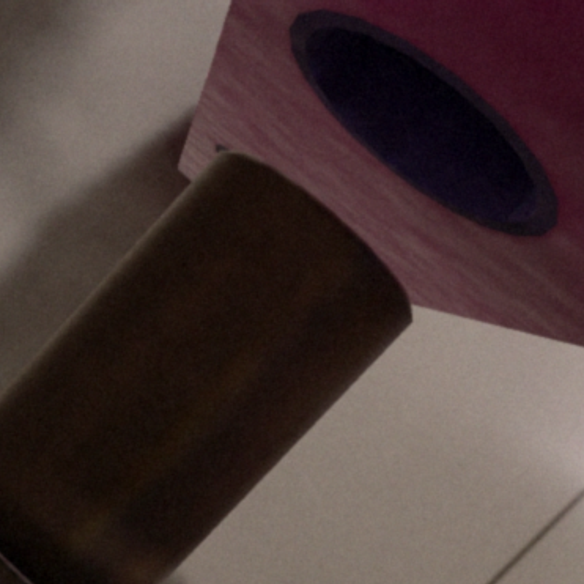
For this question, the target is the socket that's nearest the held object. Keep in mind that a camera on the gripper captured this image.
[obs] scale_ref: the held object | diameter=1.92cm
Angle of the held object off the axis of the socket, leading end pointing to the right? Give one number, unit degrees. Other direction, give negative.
1
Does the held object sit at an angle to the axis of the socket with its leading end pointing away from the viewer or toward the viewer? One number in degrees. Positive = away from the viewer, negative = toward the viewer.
1
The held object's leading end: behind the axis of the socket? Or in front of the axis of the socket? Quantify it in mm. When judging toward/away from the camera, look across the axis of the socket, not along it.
behind, 2.5 mm
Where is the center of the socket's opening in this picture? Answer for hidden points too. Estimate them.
[412, 130]
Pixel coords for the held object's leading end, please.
[319, 229]
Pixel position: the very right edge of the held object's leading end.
[417, 316]
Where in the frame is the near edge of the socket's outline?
[452, 86]
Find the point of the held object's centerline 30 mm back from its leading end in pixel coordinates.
[57, 511]
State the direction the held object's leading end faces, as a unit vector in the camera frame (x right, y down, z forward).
[0.67, -0.74, -0.08]
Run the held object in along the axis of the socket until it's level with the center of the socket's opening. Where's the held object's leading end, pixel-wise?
[402, 136]
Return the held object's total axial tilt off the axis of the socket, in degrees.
1°
